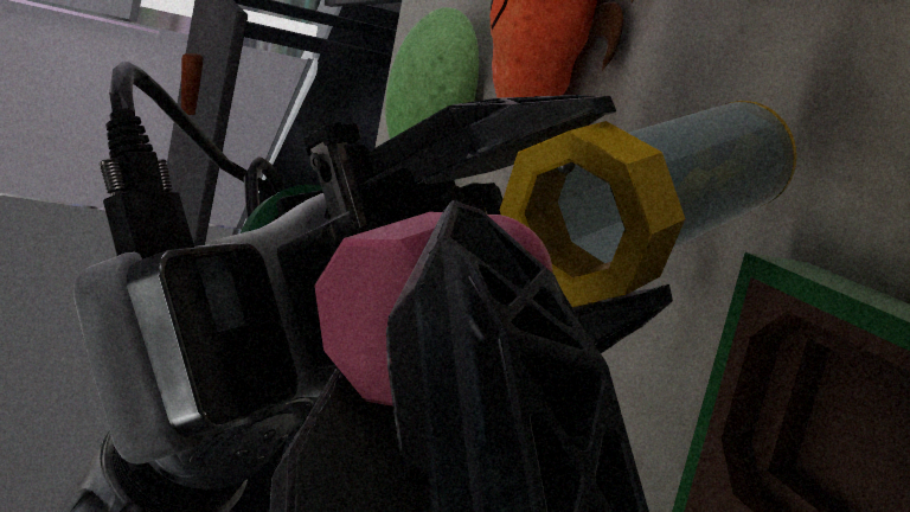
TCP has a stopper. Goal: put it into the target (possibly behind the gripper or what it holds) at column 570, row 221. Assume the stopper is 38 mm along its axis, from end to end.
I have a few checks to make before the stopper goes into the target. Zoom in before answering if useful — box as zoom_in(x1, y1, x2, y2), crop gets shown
zoom_in(220, 0, 650, 430)
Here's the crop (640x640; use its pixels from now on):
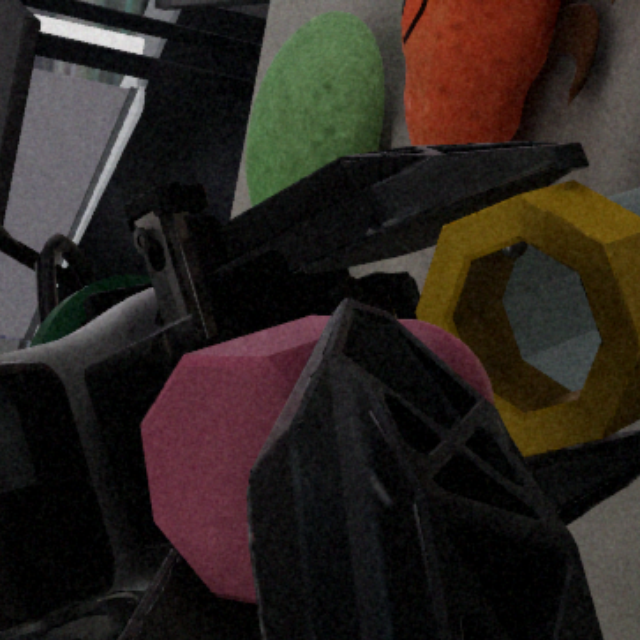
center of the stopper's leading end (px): (431, 399)
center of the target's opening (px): (521, 330)
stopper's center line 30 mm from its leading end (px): (281, 463)
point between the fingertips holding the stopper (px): (284, 418)
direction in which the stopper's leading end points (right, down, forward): [0.59, -0.22, 0.78]
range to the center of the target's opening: 19.7 cm
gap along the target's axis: 25.3 mm
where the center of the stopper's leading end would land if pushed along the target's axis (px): (543, 352)
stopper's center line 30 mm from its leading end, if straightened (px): (263, 468)
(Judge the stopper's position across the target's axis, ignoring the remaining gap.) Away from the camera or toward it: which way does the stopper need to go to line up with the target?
away
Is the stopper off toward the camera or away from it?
toward
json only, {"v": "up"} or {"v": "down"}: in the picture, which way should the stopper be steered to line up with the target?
{"v": "up"}
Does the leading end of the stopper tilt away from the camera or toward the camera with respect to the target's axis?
away
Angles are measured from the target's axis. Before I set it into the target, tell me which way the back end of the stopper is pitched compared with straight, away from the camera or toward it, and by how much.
Toward the camera by 5.6°
